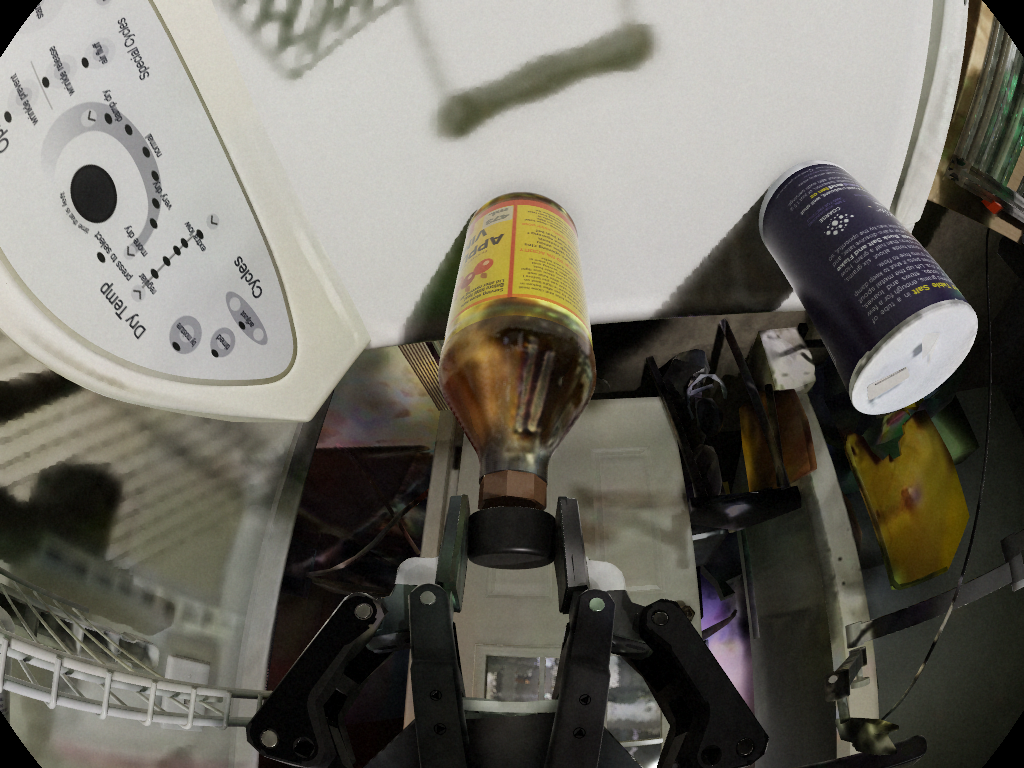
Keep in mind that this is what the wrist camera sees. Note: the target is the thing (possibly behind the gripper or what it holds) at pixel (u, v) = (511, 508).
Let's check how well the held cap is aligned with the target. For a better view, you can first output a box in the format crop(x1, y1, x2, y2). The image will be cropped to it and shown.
crop(450, 470, 570, 590)
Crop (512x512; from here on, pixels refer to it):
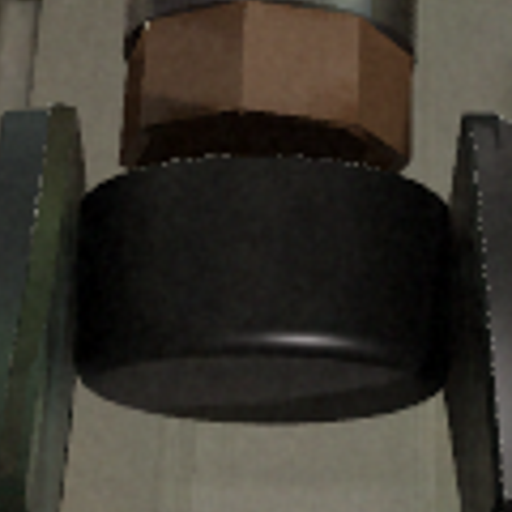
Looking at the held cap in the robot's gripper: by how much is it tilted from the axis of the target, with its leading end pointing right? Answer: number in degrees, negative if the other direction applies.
-1
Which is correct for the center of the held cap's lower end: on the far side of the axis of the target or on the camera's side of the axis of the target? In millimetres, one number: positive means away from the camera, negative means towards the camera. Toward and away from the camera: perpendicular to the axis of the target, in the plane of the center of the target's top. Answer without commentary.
-3
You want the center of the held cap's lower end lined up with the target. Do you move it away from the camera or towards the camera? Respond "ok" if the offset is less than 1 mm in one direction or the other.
away
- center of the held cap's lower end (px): (264, 215)
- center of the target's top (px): (263, 164)
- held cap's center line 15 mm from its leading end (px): (261, 387)
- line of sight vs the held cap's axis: 72 deg
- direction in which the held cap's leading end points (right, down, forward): [0.02, -0.80, 0.60]
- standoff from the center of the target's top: 6 mm
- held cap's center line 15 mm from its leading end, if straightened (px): (257, 386)
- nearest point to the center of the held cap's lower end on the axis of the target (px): (261, 224)
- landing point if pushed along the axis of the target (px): (266, 153)
